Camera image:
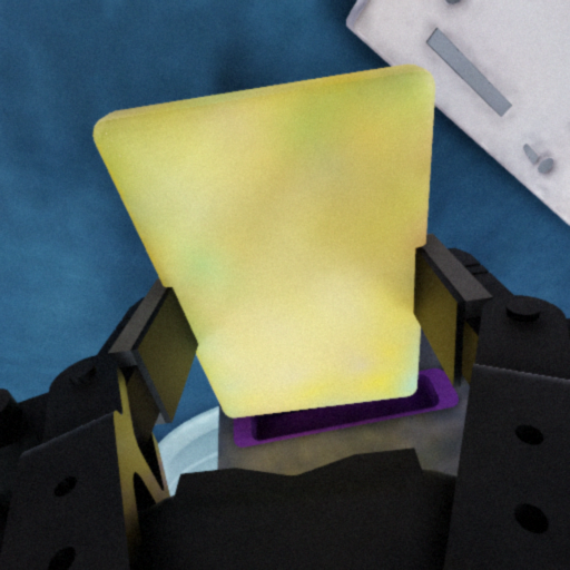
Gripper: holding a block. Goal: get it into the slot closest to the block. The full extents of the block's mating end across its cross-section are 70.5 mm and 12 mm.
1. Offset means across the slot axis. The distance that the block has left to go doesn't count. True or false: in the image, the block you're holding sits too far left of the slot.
True

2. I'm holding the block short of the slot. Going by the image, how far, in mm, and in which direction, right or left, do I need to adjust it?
8.4 mm, right

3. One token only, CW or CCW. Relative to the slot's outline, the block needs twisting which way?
CCW

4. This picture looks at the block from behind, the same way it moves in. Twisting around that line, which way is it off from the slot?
Clockwise.

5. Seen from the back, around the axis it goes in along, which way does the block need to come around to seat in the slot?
Counterclockwise

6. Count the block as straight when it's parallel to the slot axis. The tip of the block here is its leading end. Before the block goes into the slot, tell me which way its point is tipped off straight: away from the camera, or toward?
Toward

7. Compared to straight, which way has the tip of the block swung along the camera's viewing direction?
Toward the camera
